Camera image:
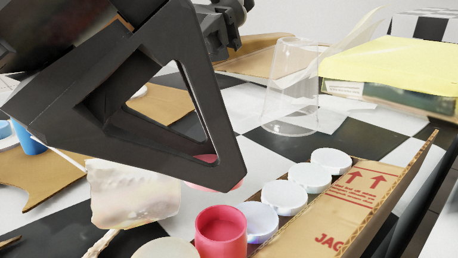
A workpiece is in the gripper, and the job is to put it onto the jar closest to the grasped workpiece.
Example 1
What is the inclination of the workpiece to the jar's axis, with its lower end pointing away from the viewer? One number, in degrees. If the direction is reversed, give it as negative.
-15
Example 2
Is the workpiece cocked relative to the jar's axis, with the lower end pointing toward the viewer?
yes
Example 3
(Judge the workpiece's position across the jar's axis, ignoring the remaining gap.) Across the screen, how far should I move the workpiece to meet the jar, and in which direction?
3.6 mm to the right
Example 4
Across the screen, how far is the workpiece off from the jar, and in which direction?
3.6 mm to the left
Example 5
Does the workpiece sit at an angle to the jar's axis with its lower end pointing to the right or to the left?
left
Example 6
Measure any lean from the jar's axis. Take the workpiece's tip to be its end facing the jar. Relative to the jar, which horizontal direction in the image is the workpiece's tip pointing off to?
Left
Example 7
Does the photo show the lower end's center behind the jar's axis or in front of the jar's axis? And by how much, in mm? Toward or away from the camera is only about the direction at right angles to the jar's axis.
behind, 16.1 mm
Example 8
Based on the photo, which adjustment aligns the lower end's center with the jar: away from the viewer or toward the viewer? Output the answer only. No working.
toward
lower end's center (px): [213, 179]
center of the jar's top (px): [221, 222]
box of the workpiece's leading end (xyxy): [183, 169, 243, 192]
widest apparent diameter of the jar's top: 52 px
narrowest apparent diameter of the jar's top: 38 px
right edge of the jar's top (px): [247, 221]
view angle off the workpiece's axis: 68°
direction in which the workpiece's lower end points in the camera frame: [-0.07, 0.98, 0.21]
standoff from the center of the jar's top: 13.1 mm
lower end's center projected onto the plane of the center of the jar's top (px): [213, 199]
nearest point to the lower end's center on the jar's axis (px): [221, 201]
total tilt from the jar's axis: 15°
